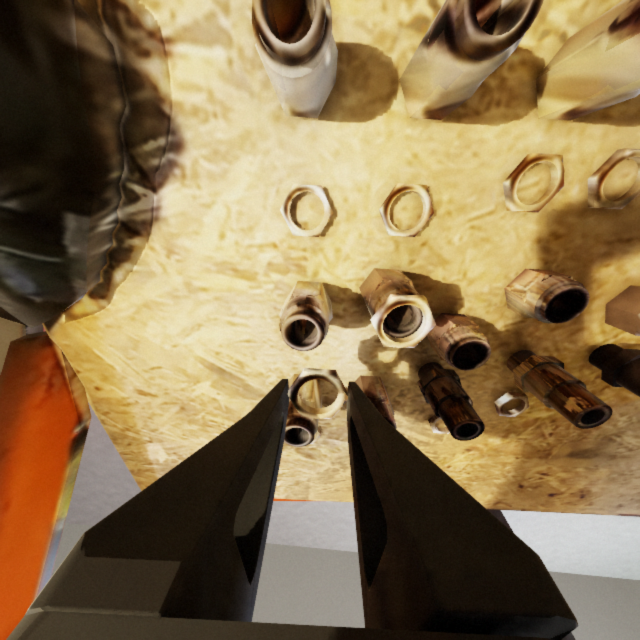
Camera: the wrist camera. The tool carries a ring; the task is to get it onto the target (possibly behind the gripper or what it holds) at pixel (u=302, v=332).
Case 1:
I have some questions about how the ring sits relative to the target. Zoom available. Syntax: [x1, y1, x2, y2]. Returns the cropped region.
[210, 250, 420, 460]
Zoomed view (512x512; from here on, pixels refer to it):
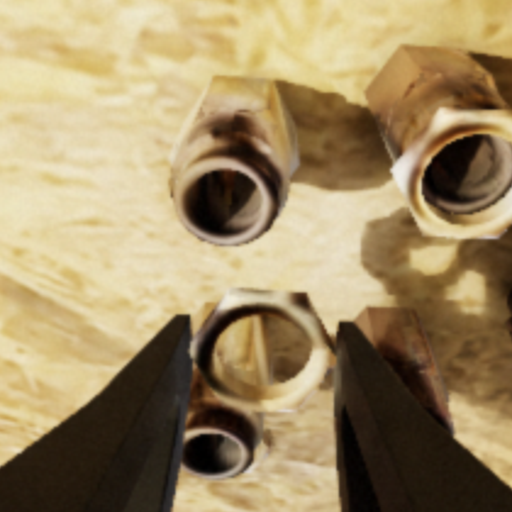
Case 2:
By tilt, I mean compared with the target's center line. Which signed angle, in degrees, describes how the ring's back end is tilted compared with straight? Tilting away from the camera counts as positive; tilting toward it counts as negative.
-7°
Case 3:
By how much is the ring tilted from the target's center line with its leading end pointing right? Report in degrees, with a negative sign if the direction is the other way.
1
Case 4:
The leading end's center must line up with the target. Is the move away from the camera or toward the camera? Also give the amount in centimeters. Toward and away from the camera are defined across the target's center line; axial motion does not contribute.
toward, 2.43 cm
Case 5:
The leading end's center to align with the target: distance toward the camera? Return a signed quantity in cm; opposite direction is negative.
2.43
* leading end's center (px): (263, 345)
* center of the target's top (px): (226, 202)
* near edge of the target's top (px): (230, 153)
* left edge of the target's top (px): (172, 196)
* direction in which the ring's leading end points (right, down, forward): [0.02, -0.32, 0.95]
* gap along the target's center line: 1.29 cm
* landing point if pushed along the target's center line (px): (265, 303)
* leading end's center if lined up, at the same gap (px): (219, 237)
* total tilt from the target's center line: 7 degrees
